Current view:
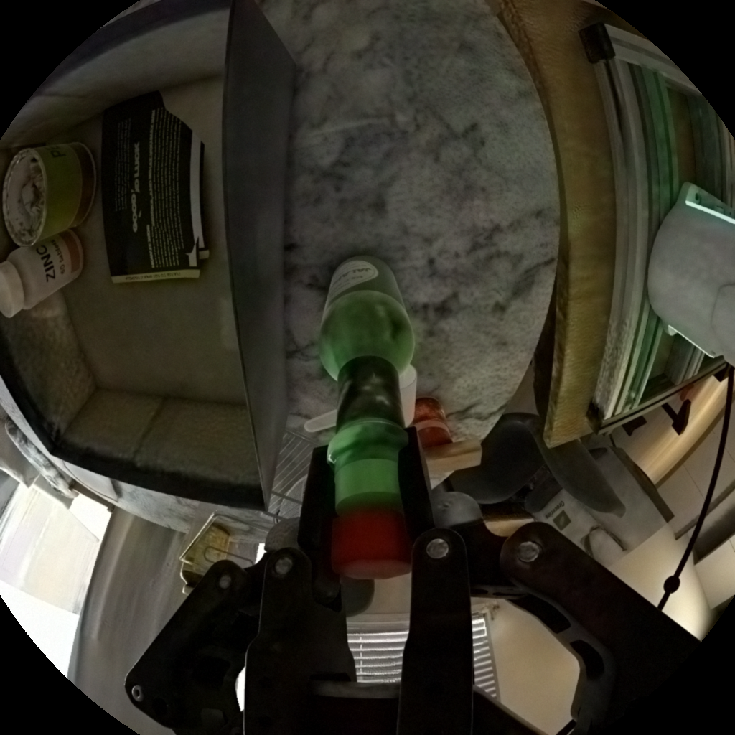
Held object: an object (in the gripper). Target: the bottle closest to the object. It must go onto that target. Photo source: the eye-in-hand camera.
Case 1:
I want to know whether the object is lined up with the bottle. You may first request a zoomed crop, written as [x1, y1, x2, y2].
[280, 410, 440, 570]
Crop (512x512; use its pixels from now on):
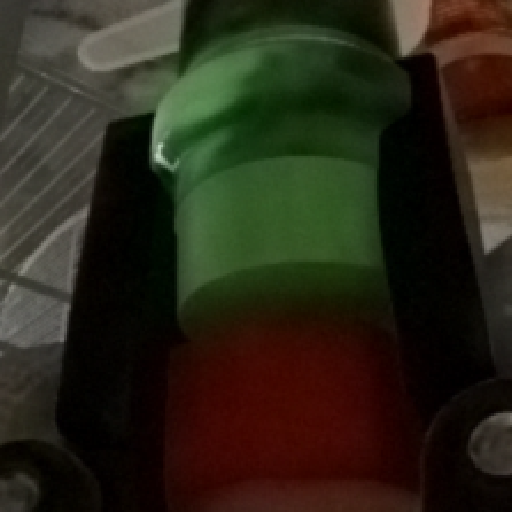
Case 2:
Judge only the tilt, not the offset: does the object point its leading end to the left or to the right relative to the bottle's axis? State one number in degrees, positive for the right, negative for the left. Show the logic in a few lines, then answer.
Leading end at [298, 376]
10 mm back along its center line: [301, 477]
If it were straight, that would be at [303, 477]
The difference has a component of 1.7 px to the left
At about 11.77 px/mm, that's 1.7 / 11.77 = 0.1 mm
Its back end leans asin(0.1 / 10) = 1° that way, so its leading end points to the right
So: 1
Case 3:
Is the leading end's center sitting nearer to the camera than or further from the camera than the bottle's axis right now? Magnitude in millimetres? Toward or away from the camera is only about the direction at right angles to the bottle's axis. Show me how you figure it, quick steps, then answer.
Leading end at [298, 376], bottle at [301, 321]
Gap along the axis ≈ 3.2 mm
Pushed straight on, it lands at [297, 346]
Its miss has a component of 24.1 px further from the camera
Scale that way ≈ 4.65 px/mm
Offset = 24.1 / 4.65 = 5.2 mm
So: further, 5.2 mm
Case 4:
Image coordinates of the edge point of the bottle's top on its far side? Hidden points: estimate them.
[303, 370]
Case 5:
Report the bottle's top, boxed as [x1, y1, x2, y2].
[176, 261, 425, 370]
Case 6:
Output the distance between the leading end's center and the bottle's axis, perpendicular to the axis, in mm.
5.2 mm
